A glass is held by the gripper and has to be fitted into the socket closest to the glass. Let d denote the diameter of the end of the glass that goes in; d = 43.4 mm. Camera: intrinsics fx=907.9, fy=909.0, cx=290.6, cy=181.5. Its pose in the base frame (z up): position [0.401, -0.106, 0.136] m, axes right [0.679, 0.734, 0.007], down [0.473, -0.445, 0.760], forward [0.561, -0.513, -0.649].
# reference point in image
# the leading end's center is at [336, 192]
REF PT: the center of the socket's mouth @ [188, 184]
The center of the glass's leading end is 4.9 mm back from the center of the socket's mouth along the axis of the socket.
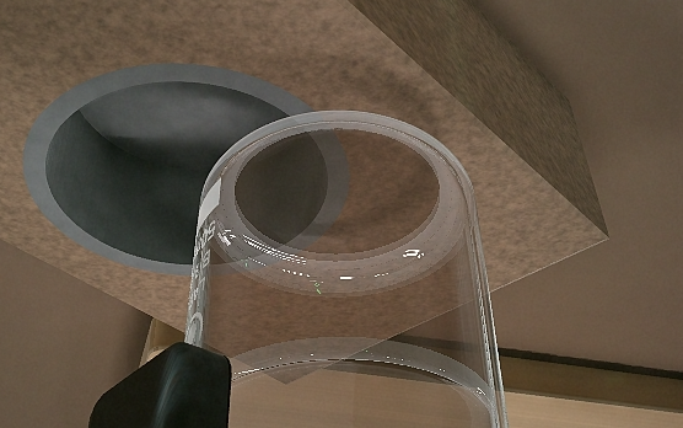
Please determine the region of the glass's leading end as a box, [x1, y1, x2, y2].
[212, 103, 462, 265]
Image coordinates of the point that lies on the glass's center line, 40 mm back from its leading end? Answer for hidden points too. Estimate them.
[340, 421]
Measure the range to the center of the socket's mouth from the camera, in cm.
15.4 cm
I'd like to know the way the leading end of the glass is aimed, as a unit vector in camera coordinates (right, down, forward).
[0.02, -0.75, 0.66]
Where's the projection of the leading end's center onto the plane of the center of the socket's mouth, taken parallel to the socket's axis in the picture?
[335, 170]
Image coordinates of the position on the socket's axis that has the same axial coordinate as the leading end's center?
[186, 206]
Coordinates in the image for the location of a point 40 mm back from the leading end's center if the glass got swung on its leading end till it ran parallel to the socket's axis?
[348, 423]
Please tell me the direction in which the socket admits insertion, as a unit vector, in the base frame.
[0.00, 0.00, -1.00]
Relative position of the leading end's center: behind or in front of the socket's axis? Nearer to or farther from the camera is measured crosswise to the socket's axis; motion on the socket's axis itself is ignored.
In front
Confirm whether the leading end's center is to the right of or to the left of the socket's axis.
Right
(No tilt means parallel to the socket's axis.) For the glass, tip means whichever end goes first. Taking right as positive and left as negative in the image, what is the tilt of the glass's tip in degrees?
2°
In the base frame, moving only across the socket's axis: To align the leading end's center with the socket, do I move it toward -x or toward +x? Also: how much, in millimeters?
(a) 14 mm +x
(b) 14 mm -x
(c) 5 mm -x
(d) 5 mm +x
b
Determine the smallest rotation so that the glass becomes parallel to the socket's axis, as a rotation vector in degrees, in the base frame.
[-1, 2, 0]
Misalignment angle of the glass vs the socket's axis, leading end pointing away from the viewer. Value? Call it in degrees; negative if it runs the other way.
1
